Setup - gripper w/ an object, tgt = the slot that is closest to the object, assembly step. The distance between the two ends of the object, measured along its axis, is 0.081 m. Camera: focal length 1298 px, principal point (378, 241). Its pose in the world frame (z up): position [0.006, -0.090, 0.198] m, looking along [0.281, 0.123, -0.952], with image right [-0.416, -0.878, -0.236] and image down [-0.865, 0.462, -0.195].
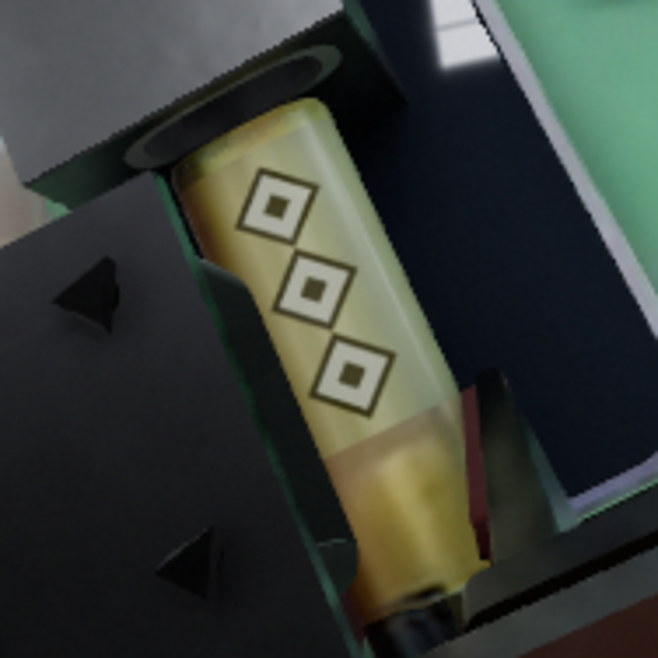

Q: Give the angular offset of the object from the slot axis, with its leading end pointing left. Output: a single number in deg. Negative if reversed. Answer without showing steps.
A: -1
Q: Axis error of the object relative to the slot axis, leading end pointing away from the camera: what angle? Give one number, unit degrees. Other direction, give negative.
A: -2
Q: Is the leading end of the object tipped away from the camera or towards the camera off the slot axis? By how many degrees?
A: 2° towards
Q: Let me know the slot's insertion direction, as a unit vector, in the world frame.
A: [1.00, 0.00, 0.00]
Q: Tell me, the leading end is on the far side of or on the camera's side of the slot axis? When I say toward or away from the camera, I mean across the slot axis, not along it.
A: Far side
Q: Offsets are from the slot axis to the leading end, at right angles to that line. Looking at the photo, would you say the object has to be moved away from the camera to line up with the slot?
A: No
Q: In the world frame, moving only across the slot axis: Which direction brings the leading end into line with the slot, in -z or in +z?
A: +z
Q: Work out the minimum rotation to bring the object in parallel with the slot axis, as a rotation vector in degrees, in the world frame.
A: [0, 2, 1]
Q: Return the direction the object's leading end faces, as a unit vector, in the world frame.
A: [1.00, -0.02, 0.04]
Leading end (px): (244, 134)
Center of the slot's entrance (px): (233, 108)
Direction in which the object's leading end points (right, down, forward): [-0.41, -0.88, 0.24]
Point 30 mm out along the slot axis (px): (322, 302)
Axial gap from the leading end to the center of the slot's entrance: 1.7 mm
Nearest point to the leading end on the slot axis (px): (238, 119)
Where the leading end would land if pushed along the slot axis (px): (239, 124)
